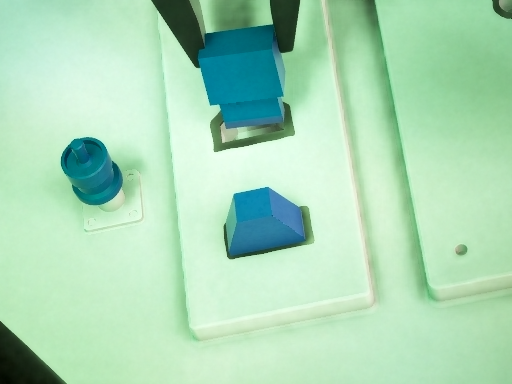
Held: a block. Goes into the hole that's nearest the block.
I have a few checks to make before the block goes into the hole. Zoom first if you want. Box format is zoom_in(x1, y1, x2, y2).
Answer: zoom_in(170, 0, 340, 170)
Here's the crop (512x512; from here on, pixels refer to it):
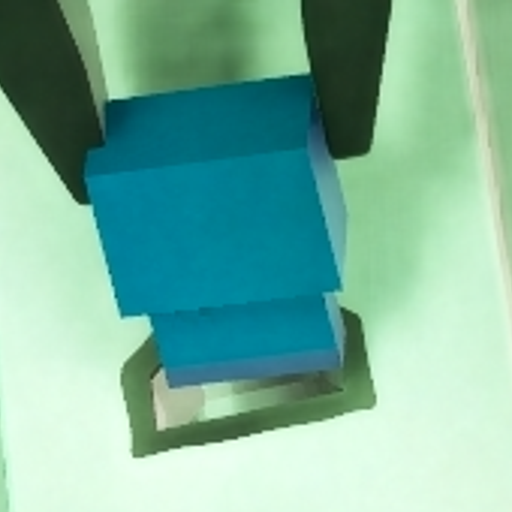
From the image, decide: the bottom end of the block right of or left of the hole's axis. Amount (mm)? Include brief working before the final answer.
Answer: Bottom at (257, 353), hole at (245, 367)
Gap along the axis ≈ 2.4 mm
Pushed straight in, it lands at (263, 366)
Its miss has a component of 17.1 px right
Scale that way ≈ 10.52 px/mm
Offset = 17.1 / 10.52 = 1.6 mm
=> Right, 1.6 mm
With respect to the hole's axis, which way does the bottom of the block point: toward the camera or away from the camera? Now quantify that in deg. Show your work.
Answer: If it were straight, the block would be seen about 35° from end-on
It's seen about 55° from end-on
Its top leans 55 - 35 = 20° away from the camera, so its bottom points toward the camera
=> Toward, 20°
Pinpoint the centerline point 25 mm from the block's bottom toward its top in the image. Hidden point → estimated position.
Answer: (202, 136)
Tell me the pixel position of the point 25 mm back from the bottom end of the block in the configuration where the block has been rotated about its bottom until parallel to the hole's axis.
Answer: (201, 205)
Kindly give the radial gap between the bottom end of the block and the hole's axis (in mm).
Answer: 1.8 mm
